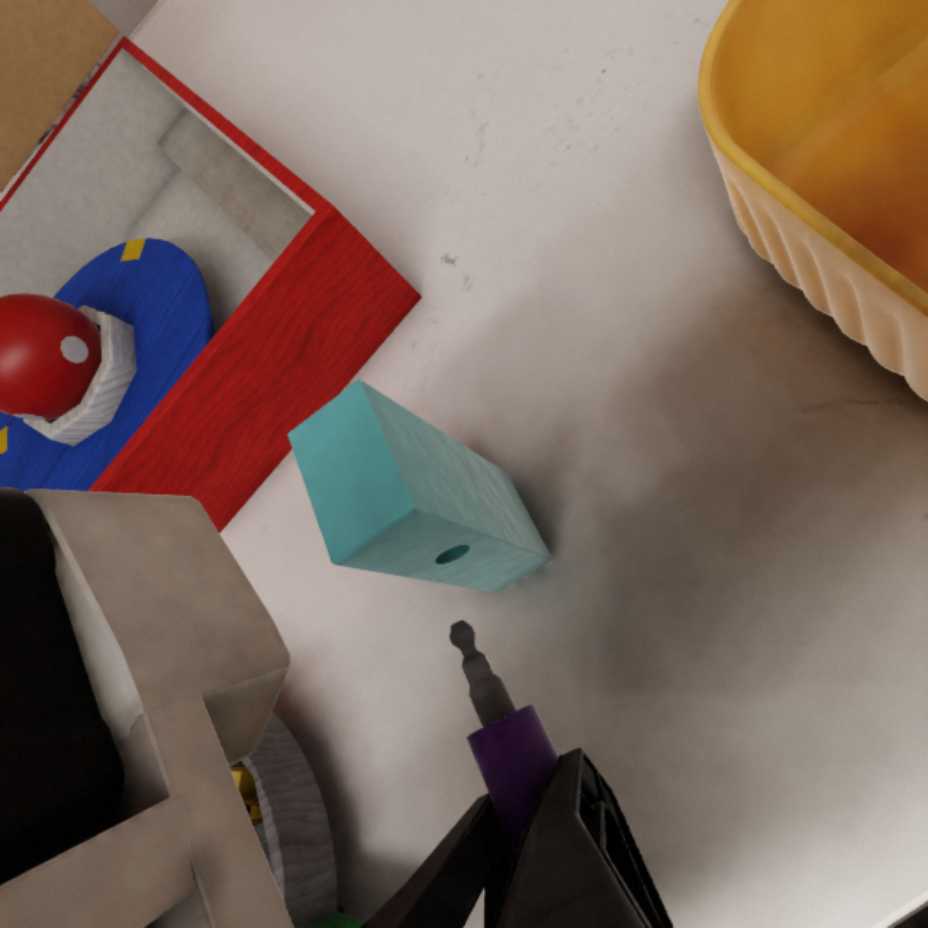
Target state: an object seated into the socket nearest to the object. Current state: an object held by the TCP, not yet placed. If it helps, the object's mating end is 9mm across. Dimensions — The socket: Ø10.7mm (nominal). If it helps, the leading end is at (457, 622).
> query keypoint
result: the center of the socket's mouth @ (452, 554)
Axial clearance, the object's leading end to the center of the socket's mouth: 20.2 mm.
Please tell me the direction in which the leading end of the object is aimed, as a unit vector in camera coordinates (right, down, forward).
[-0.41, -0.82, 0.39]

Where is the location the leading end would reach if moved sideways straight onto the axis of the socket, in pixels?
(481, 619)

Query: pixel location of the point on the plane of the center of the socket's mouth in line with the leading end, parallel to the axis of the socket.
(428, 554)

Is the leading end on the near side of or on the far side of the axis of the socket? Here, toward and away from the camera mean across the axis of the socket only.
Near side

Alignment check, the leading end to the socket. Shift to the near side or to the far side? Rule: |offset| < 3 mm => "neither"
Far side

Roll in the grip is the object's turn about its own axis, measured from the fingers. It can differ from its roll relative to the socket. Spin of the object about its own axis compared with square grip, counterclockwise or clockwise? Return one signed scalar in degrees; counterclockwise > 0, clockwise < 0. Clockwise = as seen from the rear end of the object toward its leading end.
-20

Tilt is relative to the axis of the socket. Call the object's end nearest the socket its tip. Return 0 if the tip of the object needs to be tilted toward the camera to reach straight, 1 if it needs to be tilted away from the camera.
1

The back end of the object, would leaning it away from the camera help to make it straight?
No

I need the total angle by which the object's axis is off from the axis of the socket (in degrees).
3
